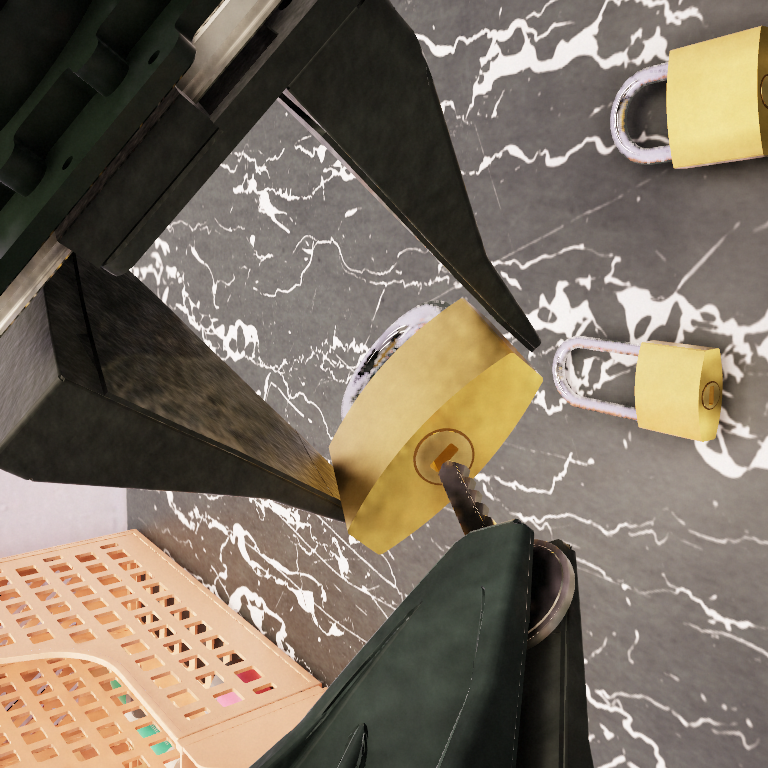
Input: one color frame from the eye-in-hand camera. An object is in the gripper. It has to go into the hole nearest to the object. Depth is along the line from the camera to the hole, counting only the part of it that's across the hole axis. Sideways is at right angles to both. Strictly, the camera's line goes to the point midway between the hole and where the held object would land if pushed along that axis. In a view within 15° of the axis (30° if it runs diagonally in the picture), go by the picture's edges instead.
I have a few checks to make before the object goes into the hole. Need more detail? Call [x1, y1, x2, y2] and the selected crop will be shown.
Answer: [300, 350, 520, 570]
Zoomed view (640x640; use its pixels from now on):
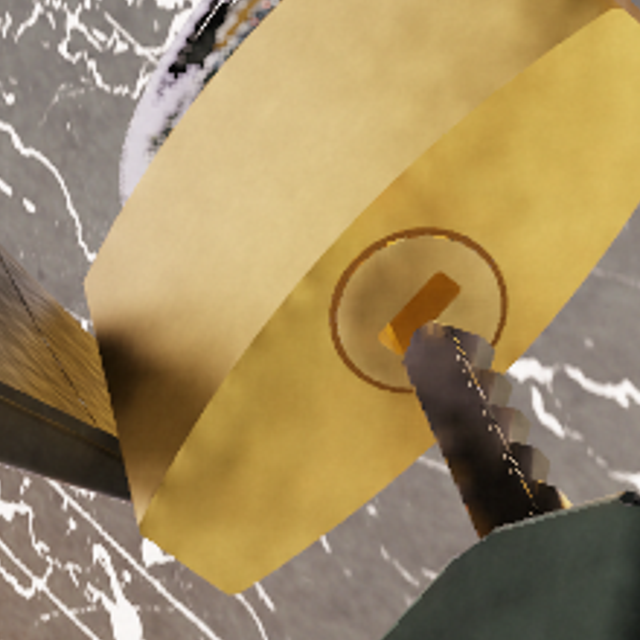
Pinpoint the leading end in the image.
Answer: [426, 335]
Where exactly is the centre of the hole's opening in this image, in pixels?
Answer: [419, 313]
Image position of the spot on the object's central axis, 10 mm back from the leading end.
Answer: [474, 436]
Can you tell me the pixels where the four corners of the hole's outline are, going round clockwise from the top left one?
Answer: [438, 268], [464, 287], [401, 357], [375, 338]
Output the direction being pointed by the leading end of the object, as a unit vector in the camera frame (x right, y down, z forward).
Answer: [-0.22, -0.51, 0.84]
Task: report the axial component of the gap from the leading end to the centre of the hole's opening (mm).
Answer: 10.8
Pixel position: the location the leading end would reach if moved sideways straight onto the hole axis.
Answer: [459, 387]
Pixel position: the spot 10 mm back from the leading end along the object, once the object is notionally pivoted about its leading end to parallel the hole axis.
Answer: [466, 410]
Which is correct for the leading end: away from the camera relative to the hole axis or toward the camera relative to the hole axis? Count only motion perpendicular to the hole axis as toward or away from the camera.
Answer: Toward
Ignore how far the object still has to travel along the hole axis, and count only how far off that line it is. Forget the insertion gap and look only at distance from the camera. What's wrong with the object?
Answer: Too close to the camera.
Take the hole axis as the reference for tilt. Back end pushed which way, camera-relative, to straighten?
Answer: Toward the camera.
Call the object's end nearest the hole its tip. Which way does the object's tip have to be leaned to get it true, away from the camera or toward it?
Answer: Away
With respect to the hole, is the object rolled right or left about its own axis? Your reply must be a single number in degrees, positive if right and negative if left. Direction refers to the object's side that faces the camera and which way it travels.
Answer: +9.7
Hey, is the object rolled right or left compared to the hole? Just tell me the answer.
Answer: Right
